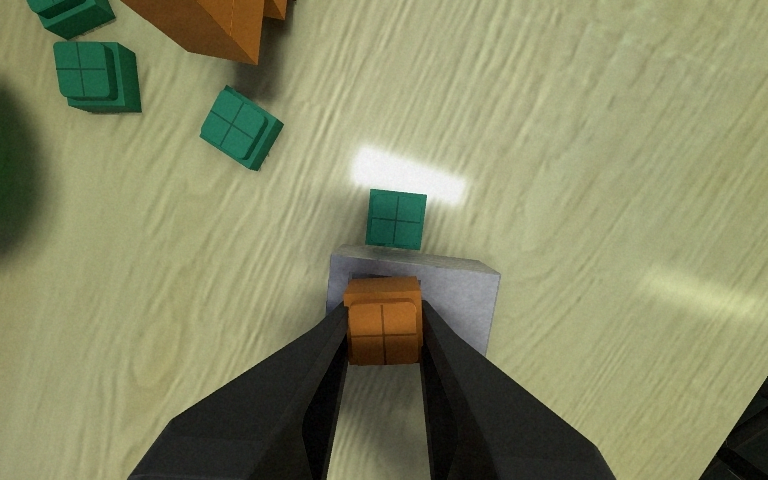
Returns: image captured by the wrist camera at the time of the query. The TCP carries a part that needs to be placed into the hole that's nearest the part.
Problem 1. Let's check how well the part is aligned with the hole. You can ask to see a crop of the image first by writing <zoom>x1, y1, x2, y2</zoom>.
<zoom>310, 250, 470, 410</zoom>
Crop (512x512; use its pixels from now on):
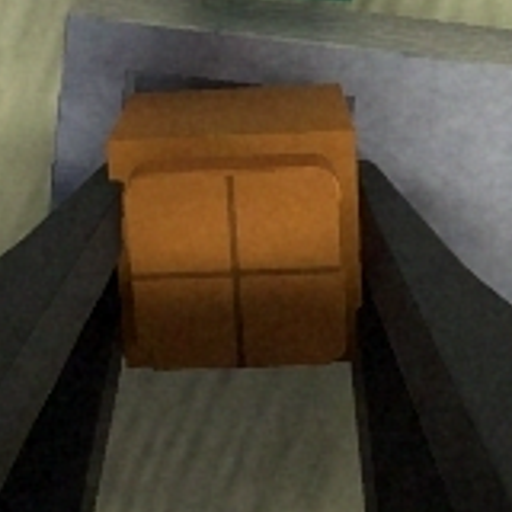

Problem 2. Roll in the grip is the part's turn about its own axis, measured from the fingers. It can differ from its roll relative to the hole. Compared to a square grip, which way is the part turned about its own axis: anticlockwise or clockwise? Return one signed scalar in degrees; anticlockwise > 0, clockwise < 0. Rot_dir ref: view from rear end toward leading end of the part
5.4

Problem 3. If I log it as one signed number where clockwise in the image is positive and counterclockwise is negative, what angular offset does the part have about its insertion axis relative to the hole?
-10.2°

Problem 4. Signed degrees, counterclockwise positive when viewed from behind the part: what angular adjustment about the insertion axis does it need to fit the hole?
-10.2

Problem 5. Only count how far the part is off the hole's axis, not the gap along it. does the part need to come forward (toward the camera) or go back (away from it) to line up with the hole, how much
back, 1.6 mm

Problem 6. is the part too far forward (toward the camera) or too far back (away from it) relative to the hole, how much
too far forward, 1.6 mm

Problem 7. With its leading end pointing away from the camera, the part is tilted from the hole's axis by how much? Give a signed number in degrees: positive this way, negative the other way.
-1.6
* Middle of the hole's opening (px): [226, 192]
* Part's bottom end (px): [241, 188]
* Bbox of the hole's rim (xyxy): [102, 68, 355, 312]
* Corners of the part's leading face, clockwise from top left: [130, 93], [340, 83], [348, 280], [146, 287]
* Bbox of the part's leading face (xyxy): [130, 83, 348, 287]
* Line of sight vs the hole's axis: 23.8 deg
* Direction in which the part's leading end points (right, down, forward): [0.03, -0.16, 0.99]
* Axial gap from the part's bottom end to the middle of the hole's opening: 1.7 mm
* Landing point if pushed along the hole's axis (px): [241, 183]
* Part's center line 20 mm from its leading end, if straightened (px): [238, 252]
